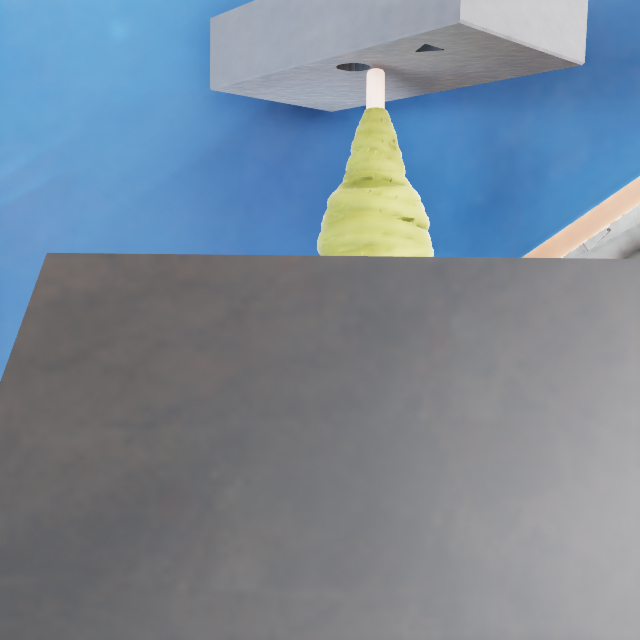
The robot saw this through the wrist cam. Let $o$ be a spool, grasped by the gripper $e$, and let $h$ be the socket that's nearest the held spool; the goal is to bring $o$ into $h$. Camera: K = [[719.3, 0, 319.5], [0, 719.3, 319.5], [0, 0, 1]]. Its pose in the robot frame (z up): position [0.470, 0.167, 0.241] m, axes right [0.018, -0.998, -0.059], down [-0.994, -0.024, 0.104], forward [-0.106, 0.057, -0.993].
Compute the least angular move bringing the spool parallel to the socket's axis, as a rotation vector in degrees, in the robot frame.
[0, -10, -1]

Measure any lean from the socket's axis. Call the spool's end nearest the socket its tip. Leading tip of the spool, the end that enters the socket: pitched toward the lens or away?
Away

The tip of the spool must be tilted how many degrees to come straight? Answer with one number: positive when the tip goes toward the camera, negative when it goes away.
+10°

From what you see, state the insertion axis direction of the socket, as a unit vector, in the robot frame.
[1.00, 0.00, 0.00]

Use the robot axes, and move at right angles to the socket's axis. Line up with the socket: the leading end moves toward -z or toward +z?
-z

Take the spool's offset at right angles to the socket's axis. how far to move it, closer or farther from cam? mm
farther, 2.0 mm

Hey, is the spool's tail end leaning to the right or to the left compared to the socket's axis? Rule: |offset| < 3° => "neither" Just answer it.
neither

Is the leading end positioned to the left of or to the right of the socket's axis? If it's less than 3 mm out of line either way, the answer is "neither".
right

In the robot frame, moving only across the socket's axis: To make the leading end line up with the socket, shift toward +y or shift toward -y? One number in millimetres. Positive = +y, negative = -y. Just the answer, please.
5.4

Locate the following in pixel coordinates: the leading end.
(375, 71)

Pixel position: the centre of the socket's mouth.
(353, 67)

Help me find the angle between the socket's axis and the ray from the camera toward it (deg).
77

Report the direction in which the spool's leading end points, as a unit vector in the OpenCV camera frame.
[0.02, -1.00, 0.07]

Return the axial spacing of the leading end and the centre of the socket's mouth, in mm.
1.3

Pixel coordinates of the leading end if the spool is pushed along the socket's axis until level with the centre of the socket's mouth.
(375, 65)

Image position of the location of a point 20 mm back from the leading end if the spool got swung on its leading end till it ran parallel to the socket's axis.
(373, 155)
